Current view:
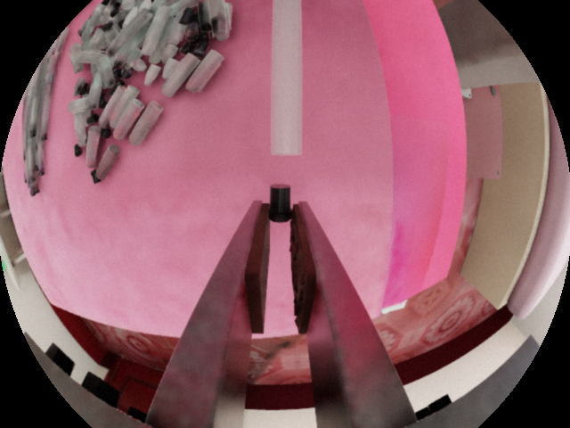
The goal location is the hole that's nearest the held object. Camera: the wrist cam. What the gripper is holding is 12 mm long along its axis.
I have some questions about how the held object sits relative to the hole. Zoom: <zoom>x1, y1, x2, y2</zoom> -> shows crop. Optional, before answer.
<zoom>240, 120, 350, 230</zoom>
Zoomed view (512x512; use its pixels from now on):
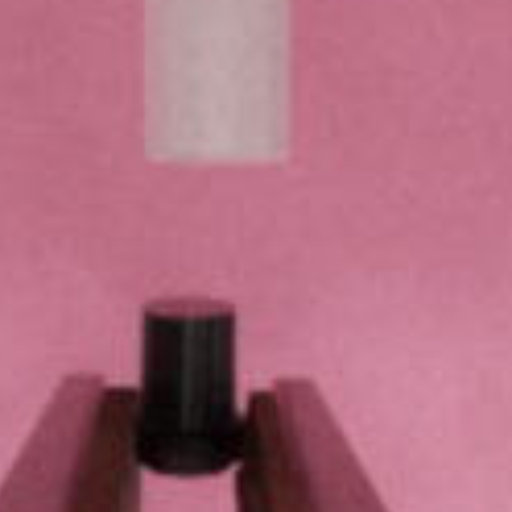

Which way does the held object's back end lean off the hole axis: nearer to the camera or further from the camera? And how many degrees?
0 deg

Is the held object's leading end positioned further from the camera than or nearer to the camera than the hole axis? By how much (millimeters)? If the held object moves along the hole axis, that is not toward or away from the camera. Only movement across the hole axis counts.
Hard to tell from this view: somewhere between 11.0 mm nearer and 6.0 mm further. A closer look or another angle would help.

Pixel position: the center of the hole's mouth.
x=216, y=158

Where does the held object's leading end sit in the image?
x=188, y=306

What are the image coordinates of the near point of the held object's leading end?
x=188, y=318

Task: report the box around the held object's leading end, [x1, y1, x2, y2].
[140, 296, 237, 318]

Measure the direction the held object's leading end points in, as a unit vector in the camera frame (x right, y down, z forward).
[0.01, -0.93, -0.36]

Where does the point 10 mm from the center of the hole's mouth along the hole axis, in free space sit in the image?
x=215, y=302

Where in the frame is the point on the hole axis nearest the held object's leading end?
x=215, y=314

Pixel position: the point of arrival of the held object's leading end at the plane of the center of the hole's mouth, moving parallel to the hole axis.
x=188, y=155
